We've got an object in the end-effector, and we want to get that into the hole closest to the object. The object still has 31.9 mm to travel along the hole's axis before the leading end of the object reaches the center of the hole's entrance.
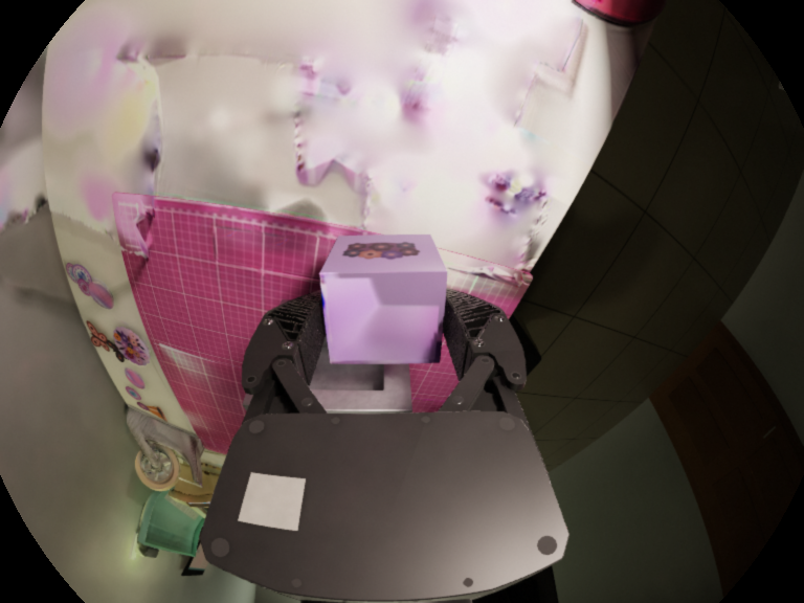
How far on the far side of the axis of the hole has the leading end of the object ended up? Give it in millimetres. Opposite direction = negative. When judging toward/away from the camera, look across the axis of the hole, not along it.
-15.2

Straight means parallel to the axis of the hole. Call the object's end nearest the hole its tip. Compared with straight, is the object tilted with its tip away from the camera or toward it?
It's tilted with its tip toward the camera.

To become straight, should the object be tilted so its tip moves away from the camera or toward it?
It should be tilted so its tip moves away from the camera.

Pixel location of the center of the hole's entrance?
(338, 354)

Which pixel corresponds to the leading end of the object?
(384, 334)

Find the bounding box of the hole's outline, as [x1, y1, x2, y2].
[286, 324, 384, 390]

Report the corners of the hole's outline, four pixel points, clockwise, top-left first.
(303, 325), (384, 324), (383, 390), (286, 388)

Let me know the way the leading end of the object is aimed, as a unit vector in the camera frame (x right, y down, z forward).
[-0.01, 0.87, 0.49]

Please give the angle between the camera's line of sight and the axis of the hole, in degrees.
43 degrees

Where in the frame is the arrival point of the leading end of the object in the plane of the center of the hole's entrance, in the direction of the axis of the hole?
(385, 364)
